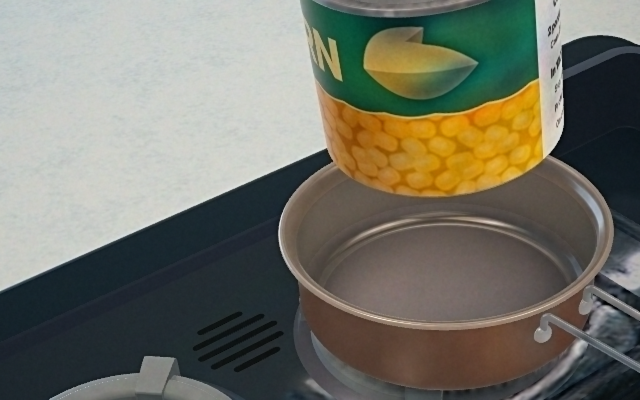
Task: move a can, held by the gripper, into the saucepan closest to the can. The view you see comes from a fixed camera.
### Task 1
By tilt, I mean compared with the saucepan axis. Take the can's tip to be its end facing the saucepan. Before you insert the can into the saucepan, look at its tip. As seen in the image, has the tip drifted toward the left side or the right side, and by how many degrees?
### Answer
The right side, 4 degrees
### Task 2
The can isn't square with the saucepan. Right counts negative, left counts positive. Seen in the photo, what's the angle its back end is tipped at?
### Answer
4°
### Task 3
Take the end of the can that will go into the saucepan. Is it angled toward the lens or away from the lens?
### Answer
Away from the lens
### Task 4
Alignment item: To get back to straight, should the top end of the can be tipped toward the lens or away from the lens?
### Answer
The top end should be tipped 3° away from the lens.
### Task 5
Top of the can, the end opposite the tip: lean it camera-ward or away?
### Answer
Away
